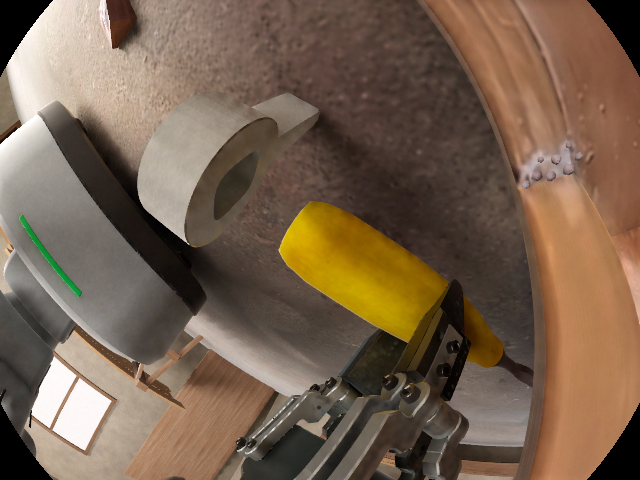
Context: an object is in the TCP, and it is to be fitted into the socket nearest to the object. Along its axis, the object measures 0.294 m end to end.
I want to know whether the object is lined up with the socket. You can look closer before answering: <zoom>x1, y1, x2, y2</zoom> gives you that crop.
<zoom>120, 50, 460, 390</zoom>
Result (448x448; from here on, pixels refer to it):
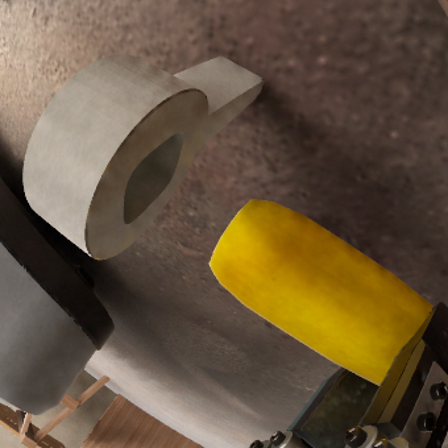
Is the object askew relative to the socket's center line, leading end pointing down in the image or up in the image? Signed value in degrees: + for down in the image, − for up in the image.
0
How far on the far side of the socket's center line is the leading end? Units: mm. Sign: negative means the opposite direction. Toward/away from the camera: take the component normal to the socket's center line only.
-0.3
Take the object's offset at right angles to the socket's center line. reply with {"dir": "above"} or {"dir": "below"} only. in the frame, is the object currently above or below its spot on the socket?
{"dir": "below"}
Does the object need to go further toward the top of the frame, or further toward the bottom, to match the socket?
Further toward the top
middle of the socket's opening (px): (153, 178)
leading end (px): (227, 230)
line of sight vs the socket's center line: 70 degrees
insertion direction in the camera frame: [-0.84, -0.54, -0.06]
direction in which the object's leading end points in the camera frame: [-0.84, -0.54, -0.06]
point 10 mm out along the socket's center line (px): (176, 193)
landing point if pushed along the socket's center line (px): (151, 181)
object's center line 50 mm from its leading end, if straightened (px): (348, 309)
